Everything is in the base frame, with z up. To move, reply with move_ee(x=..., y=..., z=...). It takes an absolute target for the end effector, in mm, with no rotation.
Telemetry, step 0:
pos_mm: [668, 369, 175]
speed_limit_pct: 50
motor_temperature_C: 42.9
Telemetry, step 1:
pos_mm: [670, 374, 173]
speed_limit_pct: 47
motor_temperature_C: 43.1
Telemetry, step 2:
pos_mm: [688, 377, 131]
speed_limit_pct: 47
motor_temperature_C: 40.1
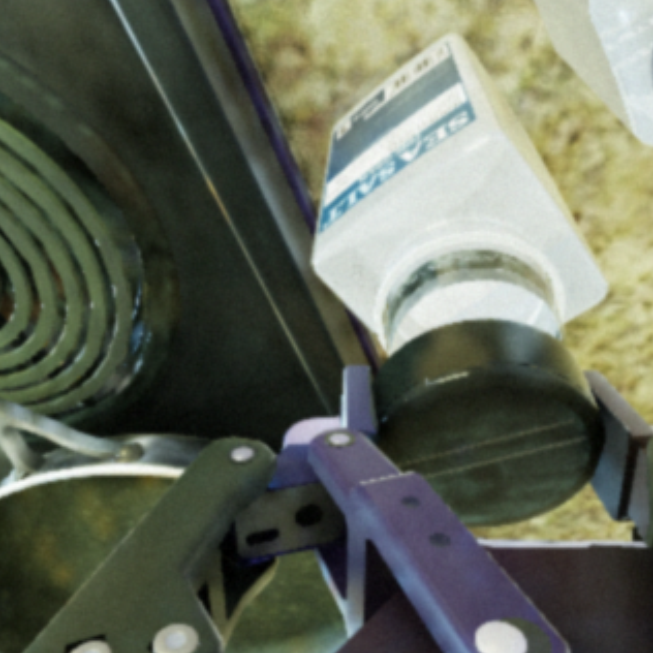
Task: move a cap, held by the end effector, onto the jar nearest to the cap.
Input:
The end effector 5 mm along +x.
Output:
move_ee(x=693, y=377, z=131)

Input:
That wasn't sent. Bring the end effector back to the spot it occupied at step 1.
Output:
move_ee(x=670, y=374, z=173)
